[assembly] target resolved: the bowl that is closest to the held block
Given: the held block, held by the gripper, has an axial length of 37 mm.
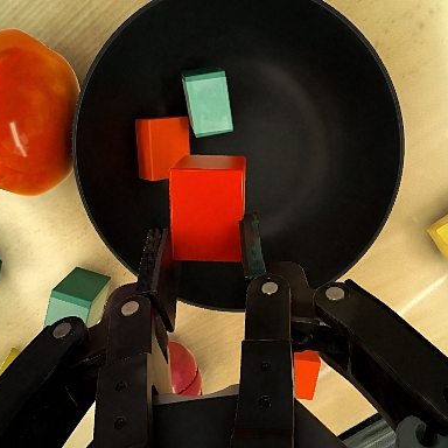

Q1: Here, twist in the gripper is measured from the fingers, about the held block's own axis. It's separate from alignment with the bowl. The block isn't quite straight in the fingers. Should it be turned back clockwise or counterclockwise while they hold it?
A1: It should be turned back counterclockwise, 10 degrees.
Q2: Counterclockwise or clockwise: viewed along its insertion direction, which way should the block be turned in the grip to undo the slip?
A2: It should be turned counterclockwise in the grip.
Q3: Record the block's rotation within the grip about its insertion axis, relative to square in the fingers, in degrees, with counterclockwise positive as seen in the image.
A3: -10°
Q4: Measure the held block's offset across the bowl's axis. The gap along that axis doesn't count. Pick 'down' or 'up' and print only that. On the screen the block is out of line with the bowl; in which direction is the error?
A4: down
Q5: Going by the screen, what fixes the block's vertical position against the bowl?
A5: Bring it higher
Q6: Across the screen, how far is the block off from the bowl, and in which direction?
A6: 9.3 mm to the left
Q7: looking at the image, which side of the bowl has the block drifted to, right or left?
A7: left
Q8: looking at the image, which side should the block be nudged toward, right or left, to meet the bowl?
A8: right
